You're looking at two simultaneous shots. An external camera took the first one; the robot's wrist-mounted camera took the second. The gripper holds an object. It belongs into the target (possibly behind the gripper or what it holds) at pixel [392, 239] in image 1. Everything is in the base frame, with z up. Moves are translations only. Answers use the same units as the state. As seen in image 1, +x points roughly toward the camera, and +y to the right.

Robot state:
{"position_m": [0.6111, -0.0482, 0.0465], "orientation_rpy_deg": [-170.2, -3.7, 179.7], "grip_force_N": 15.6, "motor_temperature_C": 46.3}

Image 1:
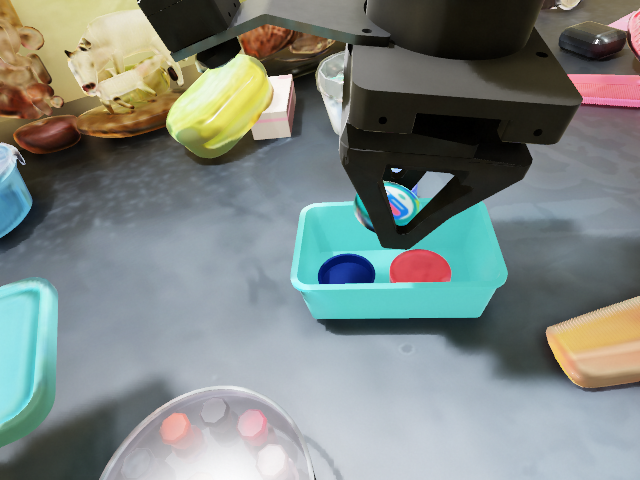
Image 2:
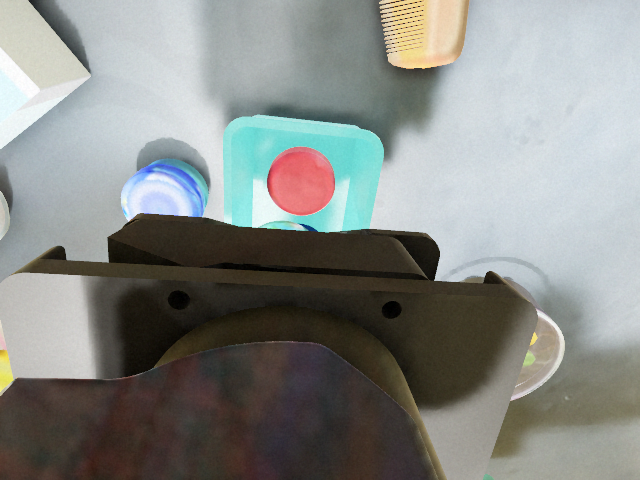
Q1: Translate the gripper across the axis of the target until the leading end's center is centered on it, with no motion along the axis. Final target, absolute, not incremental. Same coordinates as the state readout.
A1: [0.6165, -0.0453, 0.0465]
